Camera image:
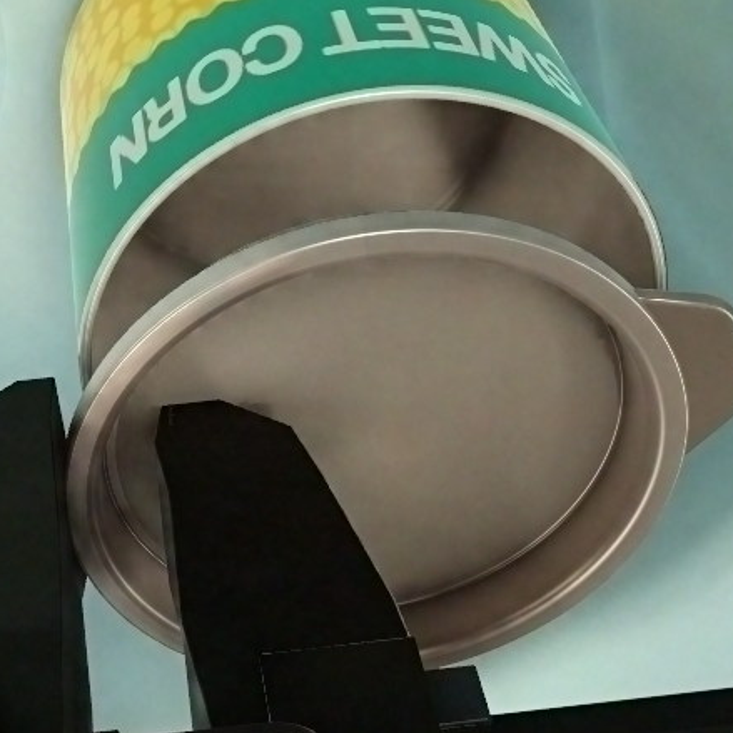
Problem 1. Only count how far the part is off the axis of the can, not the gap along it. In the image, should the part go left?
No
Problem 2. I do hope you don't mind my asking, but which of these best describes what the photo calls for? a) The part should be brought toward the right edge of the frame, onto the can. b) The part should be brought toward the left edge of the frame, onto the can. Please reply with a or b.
a
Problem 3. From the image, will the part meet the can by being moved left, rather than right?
No
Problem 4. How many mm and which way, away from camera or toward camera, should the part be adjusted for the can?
8 mm toward the camera.
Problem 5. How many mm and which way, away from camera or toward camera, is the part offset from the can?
8 mm away from the camera.
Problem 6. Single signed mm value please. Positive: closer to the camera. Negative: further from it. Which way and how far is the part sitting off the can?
-8
